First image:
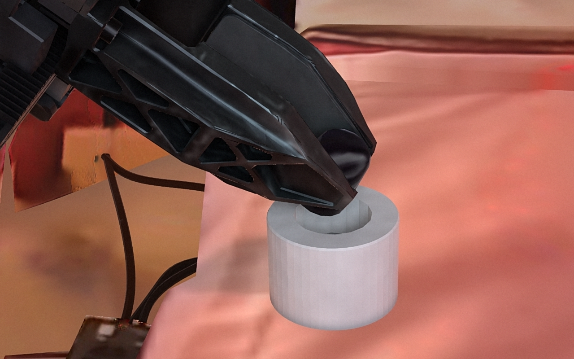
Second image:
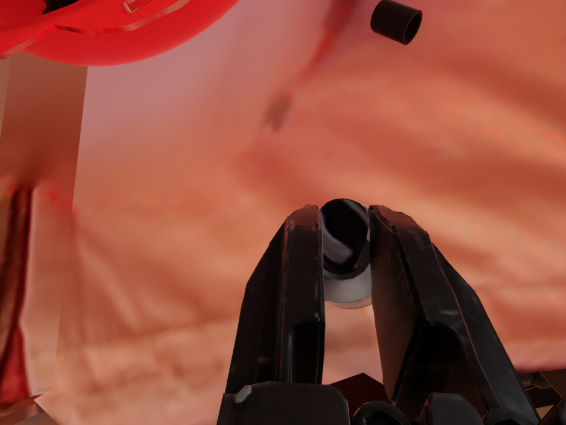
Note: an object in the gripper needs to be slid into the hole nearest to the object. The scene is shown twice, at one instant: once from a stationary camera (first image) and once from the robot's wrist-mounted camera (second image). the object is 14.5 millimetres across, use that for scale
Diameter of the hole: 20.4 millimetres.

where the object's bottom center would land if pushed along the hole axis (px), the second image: (341, 259)
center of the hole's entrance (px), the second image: (341, 249)
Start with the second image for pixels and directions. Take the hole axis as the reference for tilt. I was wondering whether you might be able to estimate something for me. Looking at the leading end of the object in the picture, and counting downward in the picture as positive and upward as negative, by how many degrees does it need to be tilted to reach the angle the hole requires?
-25.5°
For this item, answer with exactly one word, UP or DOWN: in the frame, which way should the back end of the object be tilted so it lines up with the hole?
DOWN
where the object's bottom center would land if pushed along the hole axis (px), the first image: (320, 212)
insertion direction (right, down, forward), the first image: [0.03, 0.88, 0.48]
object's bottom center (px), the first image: (320, 193)
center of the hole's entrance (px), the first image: (332, 213)
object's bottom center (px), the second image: (339, 255)
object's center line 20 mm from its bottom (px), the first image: (347, 144)
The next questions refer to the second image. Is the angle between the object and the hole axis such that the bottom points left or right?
left
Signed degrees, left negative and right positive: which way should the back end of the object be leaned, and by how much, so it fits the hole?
-11.9°
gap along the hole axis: 6 mm
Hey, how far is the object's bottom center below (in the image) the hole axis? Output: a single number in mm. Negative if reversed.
3
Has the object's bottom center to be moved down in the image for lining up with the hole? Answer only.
no
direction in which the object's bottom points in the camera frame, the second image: [0.05, 0.72, 0.70]
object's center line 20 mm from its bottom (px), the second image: (344, 210)
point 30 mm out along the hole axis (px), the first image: (331, 110)
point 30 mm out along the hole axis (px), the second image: (326, 221)
